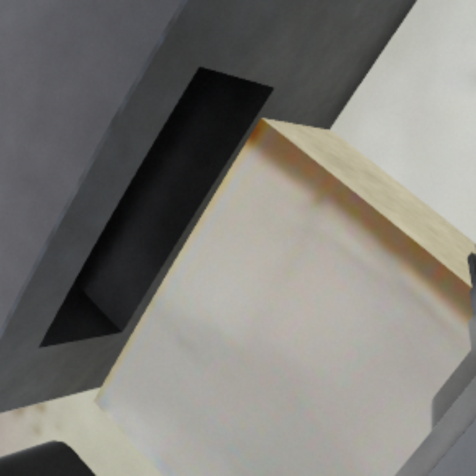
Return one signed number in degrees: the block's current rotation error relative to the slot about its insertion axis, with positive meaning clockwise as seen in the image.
-1.5
